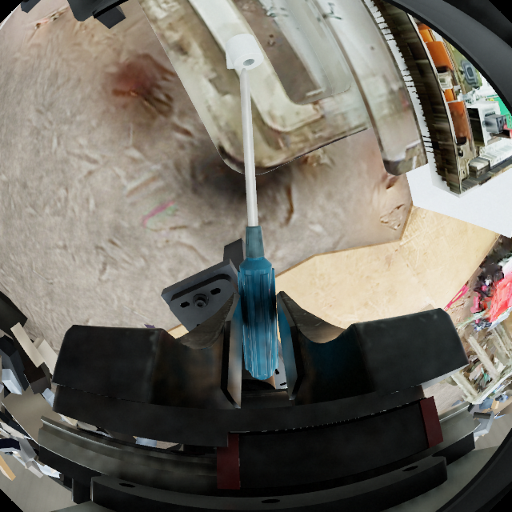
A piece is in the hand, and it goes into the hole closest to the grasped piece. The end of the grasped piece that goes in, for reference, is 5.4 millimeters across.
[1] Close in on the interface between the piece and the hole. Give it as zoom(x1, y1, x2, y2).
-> zoom(200, 20, 300, 120)
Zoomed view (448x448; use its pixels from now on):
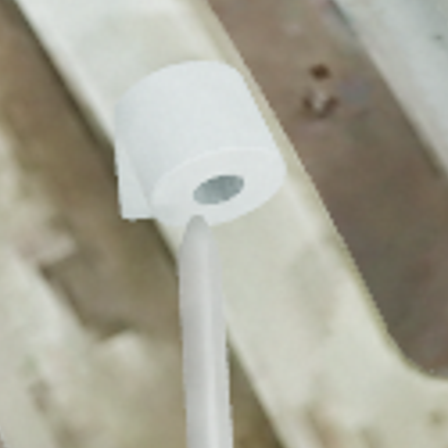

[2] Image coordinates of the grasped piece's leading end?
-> (196, 215)

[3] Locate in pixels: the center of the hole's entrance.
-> (218, 189)

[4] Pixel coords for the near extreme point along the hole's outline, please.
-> (213, 177)

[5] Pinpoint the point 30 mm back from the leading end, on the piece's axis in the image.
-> (207, 413)

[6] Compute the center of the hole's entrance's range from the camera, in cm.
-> 15.5 cm

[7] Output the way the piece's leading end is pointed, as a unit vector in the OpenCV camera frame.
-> [-0.05, -0.97, -0.25]

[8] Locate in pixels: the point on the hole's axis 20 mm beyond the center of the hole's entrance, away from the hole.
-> (268, 306)

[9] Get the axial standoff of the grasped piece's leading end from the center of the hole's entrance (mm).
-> 3.2 mm

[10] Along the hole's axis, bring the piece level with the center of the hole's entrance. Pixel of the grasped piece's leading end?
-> (189, 197)

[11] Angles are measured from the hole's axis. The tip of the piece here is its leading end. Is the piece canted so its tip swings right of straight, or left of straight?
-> Right

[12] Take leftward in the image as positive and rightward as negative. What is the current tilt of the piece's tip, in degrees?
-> -15°
